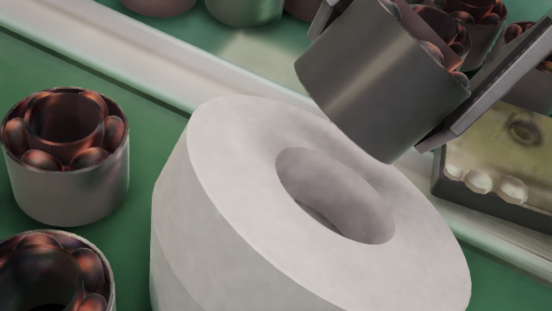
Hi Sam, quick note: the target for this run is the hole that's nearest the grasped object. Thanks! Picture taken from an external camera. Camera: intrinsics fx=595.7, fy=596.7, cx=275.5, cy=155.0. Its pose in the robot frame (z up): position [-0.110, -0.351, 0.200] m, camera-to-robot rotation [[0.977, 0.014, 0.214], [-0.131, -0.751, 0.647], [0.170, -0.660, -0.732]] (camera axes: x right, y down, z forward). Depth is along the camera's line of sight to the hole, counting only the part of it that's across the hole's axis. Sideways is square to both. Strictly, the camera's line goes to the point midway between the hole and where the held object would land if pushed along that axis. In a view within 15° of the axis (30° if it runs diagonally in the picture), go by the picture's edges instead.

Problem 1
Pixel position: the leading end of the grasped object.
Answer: (343, 112)
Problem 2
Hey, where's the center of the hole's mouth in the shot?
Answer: (336, 192)
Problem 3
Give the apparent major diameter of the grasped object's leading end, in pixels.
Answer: 141
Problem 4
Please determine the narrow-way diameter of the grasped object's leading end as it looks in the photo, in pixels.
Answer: 27
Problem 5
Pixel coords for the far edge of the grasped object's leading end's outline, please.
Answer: (351, 102)
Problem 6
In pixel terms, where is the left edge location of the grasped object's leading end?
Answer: (295, 62)
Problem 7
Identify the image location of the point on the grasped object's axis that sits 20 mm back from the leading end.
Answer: (390, 68)
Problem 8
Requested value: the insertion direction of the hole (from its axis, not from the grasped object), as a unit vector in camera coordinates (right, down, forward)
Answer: [-0.49, 0.75, 0.45]
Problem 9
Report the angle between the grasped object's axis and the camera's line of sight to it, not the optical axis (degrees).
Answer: 79
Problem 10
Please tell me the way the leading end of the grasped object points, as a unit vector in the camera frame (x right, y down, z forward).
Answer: [-0.68, 0.66, 0.32]
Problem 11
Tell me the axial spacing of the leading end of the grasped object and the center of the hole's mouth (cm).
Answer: 2.22
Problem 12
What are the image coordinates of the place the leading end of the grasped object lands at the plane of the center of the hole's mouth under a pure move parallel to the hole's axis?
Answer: (308, 164)
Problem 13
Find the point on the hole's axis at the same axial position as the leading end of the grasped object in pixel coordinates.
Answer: (374, 140)
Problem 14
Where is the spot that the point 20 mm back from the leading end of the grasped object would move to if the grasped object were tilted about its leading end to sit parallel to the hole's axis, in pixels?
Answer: (378, 61)
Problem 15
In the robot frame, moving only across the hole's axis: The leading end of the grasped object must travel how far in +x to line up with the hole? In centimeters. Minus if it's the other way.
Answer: 0.75
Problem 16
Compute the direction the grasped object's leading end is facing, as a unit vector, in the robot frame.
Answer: [-0.59, -0.20, -0.78]
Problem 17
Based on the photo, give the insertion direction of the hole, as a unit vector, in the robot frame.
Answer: [-0.37, -0.21, -0.91]
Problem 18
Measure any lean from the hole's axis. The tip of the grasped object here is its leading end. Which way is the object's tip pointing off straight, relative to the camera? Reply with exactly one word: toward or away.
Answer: toward
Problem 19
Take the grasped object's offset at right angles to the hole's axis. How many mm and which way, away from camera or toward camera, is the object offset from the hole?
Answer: 5.3 mm away from the camera.
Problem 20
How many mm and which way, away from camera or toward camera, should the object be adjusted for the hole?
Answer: 5.3 mm toward the camera.
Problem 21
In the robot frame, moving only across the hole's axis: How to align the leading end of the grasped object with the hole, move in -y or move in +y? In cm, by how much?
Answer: 1.18 cm -y
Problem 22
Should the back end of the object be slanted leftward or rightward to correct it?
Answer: It should be slanted leftward.
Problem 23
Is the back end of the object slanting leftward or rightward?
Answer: It slants rightward.
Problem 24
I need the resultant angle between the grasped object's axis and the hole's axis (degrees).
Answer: 14
